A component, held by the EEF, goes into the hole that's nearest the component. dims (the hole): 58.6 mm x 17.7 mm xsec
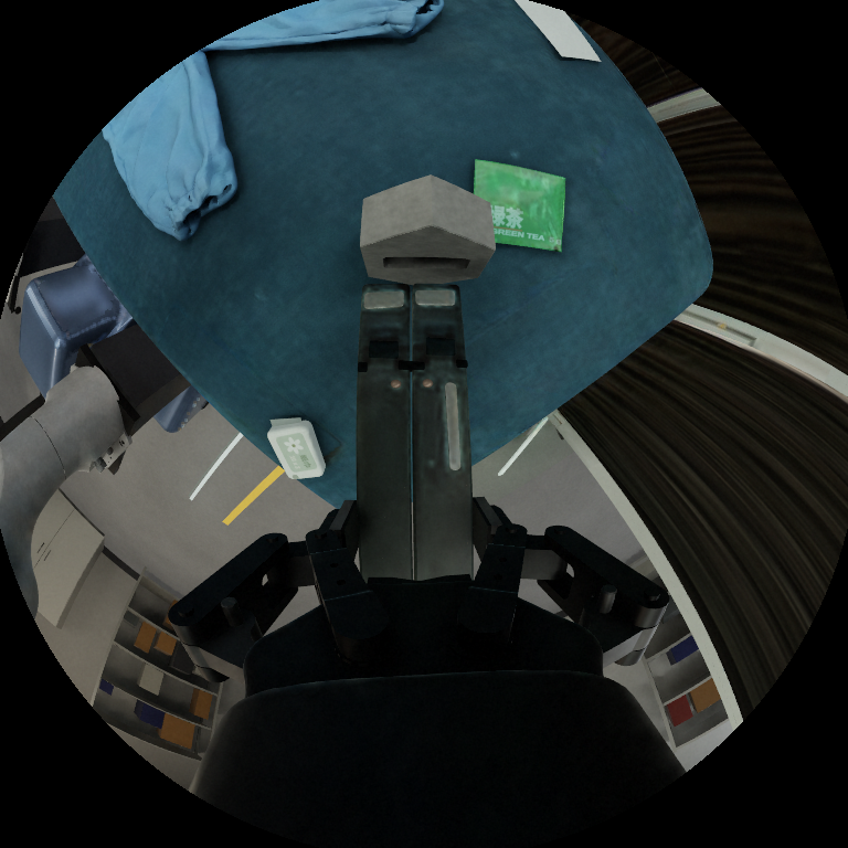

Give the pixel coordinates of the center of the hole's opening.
(426,262)
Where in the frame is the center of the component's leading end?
(411,289)
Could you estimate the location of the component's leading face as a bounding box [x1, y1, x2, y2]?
[363, 283, 458, 296]
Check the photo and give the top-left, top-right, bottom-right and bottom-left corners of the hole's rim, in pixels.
(382,257), (470,259), (465,269), (384,268)
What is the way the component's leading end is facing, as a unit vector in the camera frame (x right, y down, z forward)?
[-0.01, -0.99, 0.16]
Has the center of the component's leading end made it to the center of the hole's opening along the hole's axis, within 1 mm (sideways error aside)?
No
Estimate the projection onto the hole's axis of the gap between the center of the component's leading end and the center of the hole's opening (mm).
26.9
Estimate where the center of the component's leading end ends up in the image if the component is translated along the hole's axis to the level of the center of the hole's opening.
(410,251)
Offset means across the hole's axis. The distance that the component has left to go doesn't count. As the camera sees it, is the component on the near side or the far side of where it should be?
the near side
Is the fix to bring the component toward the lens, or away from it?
Away from the lens, 17.7 mm.
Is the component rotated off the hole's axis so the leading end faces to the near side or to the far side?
Far side
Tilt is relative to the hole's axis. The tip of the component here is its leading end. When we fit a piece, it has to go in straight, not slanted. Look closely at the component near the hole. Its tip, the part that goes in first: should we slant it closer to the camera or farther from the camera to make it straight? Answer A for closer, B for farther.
A
